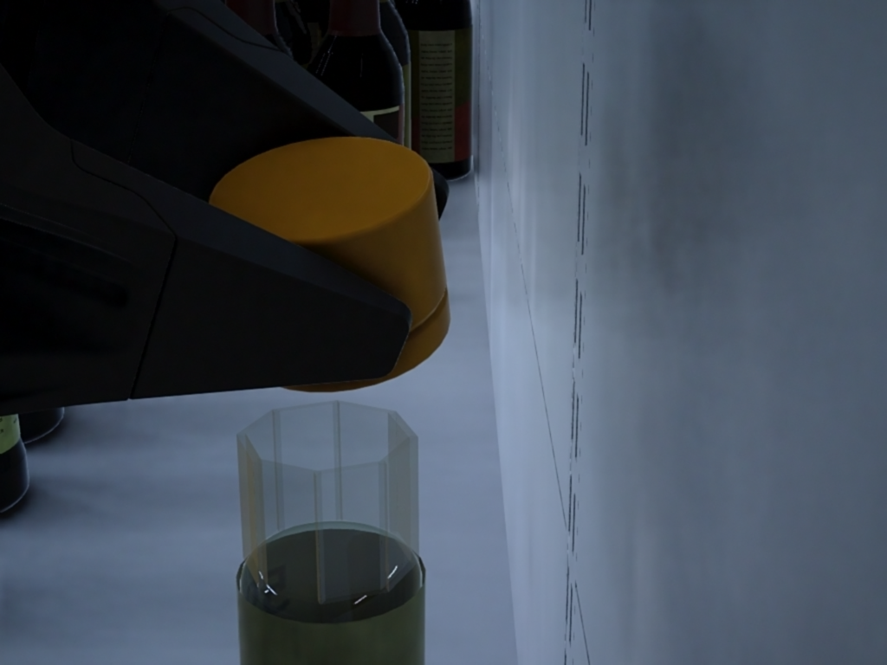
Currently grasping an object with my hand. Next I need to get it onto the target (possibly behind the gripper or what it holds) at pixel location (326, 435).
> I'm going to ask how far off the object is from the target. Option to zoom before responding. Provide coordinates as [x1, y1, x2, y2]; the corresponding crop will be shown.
[50, 10, 570, 530]
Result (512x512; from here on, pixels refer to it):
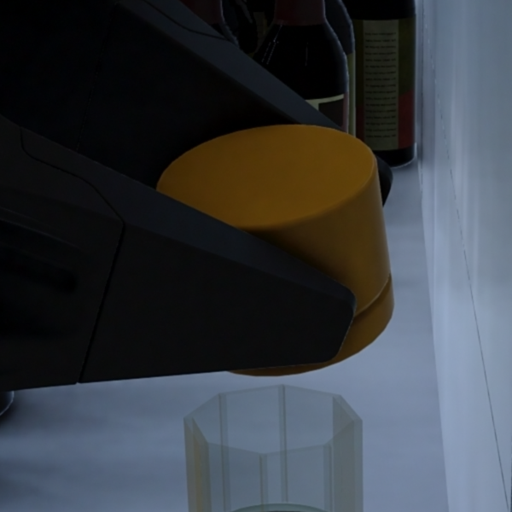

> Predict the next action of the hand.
Tilt the object's top 7° right and 12° away from the camera, pivoting on its leading end. Shift the object 3 mm left. Then slide it straight on.

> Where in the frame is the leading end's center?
[287, 316]

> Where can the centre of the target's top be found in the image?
[271, 419]

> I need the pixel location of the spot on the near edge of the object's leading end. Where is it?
[293, 377]

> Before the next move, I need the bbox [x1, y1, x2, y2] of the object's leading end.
[181, 260, 395, 379]

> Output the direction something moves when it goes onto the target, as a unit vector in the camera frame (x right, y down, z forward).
[0.00, 0.94, 0.35]

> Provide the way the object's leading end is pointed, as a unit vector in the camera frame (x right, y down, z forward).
[0.10, 0.84, 0.54]

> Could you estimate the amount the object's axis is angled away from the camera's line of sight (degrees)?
58°

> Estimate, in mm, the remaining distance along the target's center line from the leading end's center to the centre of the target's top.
17 mm

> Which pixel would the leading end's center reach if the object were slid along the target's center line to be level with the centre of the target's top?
[290, 417]

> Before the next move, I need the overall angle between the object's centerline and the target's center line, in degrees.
14°

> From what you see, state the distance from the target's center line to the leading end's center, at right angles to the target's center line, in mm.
3 mm
